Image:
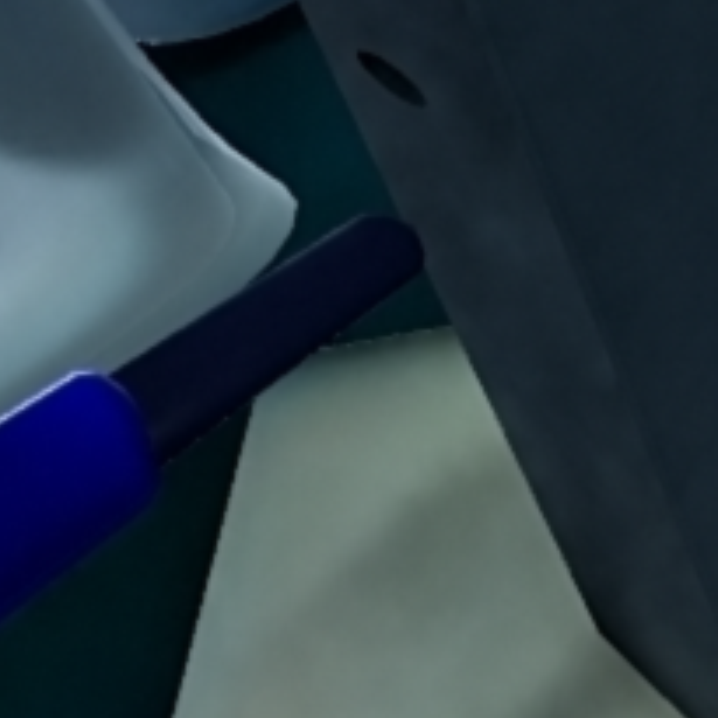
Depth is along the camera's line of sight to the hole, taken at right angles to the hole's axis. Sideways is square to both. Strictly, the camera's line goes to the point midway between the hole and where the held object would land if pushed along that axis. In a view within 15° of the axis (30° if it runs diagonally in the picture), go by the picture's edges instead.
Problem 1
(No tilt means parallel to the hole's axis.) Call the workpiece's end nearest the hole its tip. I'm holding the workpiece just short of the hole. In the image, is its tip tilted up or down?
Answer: Down
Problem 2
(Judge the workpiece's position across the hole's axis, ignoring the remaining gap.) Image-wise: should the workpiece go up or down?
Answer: Up
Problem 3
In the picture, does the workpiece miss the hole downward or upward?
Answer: It misses downward in the picture.
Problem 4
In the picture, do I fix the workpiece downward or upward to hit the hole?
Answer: Fix it upward in the picture.
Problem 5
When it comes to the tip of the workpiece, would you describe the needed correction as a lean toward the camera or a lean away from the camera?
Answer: Toward
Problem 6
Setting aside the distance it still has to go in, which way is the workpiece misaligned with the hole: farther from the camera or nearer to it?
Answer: Nearer
